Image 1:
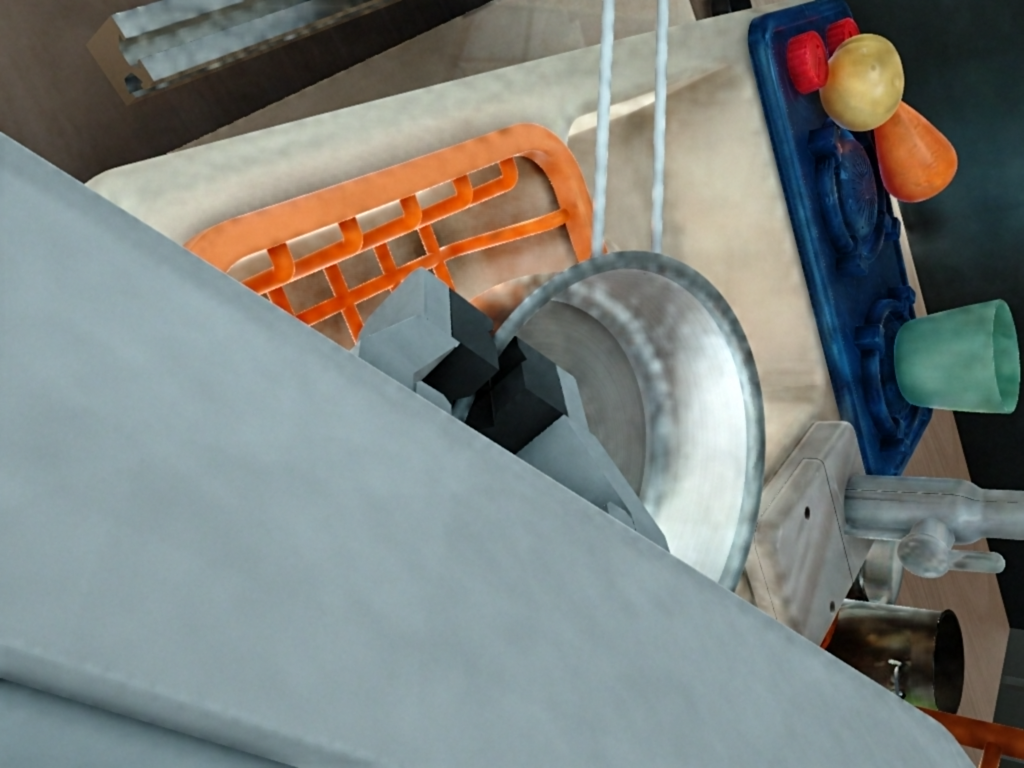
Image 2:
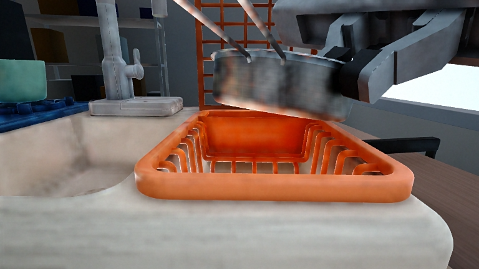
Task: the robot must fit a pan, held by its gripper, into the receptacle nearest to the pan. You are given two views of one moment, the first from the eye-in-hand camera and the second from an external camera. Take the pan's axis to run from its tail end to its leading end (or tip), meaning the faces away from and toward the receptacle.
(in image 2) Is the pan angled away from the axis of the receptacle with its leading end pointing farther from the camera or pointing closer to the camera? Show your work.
If it were straight, the pan would be seen about 80° from end-on
It's seen about 88° from end-on
Its tail end leans 88 - 80 = 8° farther from the camera, so its leading end points closer to the camera
Final answer: closer
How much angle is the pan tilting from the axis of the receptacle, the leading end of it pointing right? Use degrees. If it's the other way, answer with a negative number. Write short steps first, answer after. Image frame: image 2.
Leading end at (276, 111)
20 mm back along its center line: (281, 82)
If it were straight, that would be at (277, 81)
The difference has a component of 4.0 px right
At about 1.52 px/mm, that's 4.0 / 1.52 = 2.6 mm
Its tail end leans asin(2.6 / 20) = 7° that way, so its leading end points left
Final answer: -7
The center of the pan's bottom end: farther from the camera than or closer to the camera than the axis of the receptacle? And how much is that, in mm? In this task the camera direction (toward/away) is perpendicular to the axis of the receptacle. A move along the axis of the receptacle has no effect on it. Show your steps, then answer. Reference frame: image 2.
Image 2: leading end at (276, 111), receptacle at (259, 128)
Image 1: leading end at (533, 472), receptacle at (526, 476)
Let g be the gap along the axis, d the offset away from image 2's camera, and s the offset to the right in image 2
s ≈ 11.1 mm
In image 2 it looks 11.9 mm out along the axis: 0.97 g + 0.25 d - 0.01 s = 11.9
In image 1 it looks -0.9 mm across the axis (down is positive): 0.9 d + 0.43 s = -0.9
Solving: g = 14.0 mm, d = -6.3 mm
Final answer: 6.3 mm closer
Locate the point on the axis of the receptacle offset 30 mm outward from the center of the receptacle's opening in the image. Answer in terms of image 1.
(623, 479)
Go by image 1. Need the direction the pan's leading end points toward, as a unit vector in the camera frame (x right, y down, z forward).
[-0.65, -0.12, 0.75]
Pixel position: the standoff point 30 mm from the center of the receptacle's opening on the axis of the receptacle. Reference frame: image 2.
(261, 86)
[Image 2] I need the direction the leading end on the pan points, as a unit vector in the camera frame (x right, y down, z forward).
[-0.15, 0.98, 0.16]
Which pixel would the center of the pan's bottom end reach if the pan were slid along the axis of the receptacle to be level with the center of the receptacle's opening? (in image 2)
(275, 131)
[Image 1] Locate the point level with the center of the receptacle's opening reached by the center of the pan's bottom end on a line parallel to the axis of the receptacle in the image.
(490, 471)
